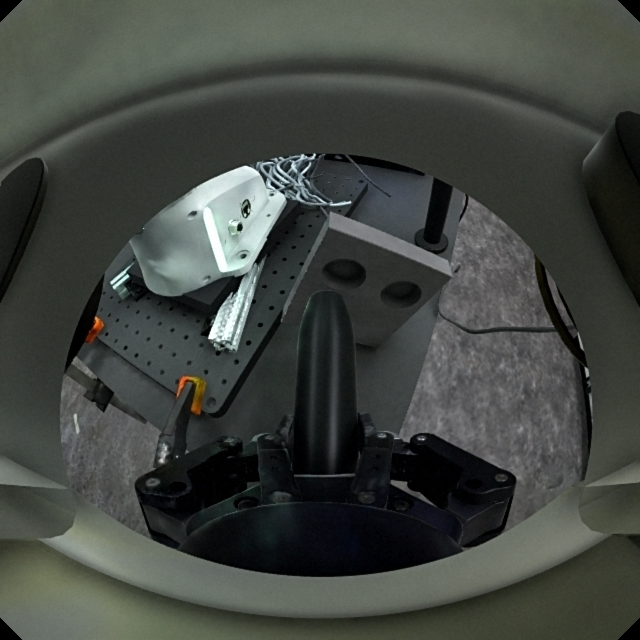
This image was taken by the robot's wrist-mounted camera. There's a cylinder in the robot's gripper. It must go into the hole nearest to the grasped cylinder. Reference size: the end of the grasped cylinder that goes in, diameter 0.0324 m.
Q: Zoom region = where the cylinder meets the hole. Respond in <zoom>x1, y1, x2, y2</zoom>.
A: <zoom>210, 220, 450, 460</zoom>
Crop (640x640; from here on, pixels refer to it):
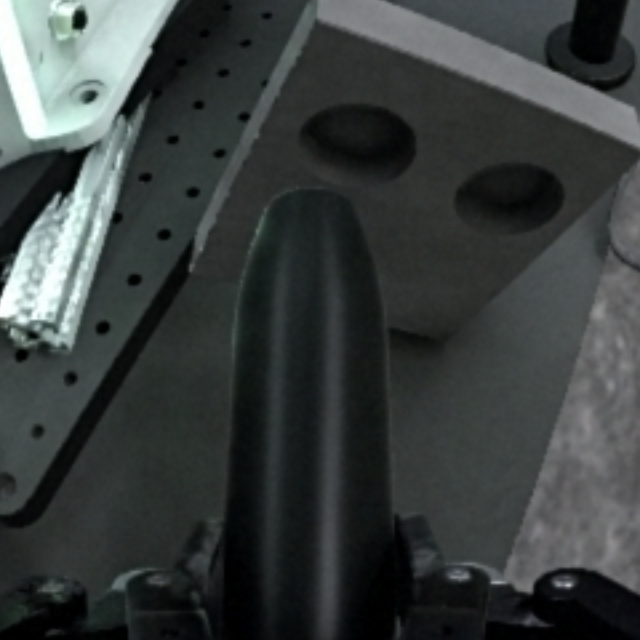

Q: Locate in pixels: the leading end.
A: (310, 209)

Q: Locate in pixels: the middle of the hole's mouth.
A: (356, 147)

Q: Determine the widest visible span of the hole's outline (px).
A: 120 px

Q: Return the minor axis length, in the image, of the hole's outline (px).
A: 84 px

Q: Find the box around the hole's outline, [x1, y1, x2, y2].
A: [296, 103, 416, 187]

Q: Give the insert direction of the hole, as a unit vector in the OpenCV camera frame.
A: [0.08, -0.81, 0.58]

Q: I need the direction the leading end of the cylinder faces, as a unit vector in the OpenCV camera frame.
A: [0.01, -0.87, 0.49]

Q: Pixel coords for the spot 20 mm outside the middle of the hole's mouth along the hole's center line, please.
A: (354, 199)

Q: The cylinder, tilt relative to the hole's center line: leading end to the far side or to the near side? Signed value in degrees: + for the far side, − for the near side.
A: -6

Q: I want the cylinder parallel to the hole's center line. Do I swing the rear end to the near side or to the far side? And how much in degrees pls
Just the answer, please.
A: Near side, 6°

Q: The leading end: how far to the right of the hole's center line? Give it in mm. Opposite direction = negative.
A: -12

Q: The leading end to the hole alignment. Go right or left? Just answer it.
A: Right
